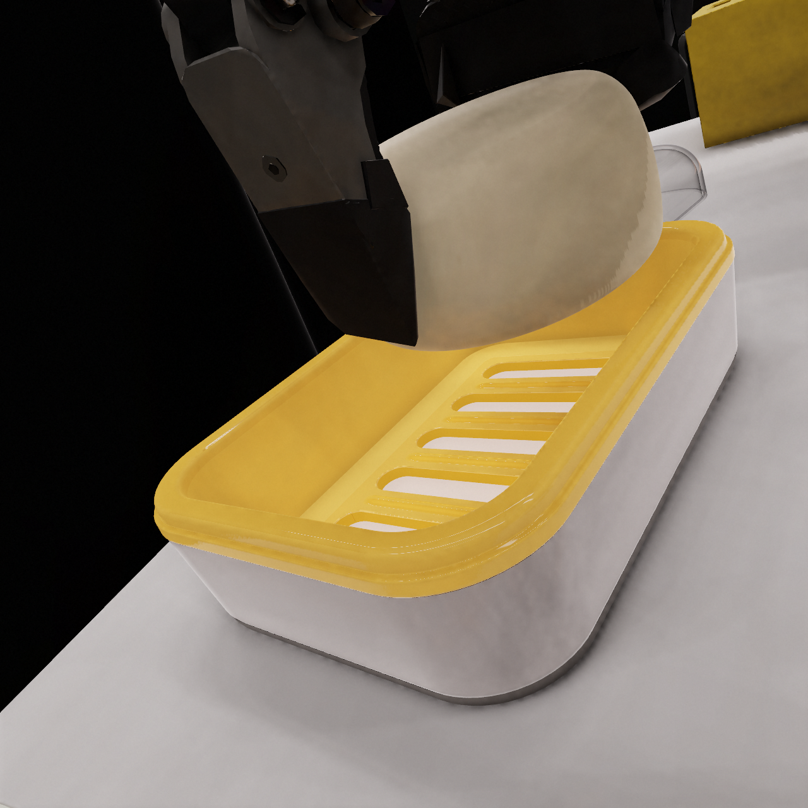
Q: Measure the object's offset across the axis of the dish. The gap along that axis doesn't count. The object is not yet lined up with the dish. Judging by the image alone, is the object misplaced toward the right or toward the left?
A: Toward the right

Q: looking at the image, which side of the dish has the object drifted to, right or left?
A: right

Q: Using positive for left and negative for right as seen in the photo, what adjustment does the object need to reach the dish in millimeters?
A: +16.7 mm

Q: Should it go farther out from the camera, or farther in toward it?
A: Farther in toward the camera, 4.9 mm.

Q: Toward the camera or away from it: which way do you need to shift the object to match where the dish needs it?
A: Toward

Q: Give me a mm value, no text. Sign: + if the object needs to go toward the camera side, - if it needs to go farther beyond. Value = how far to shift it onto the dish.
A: 4.9

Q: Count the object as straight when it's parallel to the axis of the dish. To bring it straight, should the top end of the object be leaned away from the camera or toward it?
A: Lean it 5.6 degrees away from the camera.

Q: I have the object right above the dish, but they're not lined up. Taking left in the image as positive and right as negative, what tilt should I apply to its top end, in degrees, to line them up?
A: -1.7°

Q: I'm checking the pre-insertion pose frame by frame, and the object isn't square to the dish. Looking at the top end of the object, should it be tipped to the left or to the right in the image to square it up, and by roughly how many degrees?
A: To the right, about 1.7°

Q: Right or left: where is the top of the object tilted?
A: left
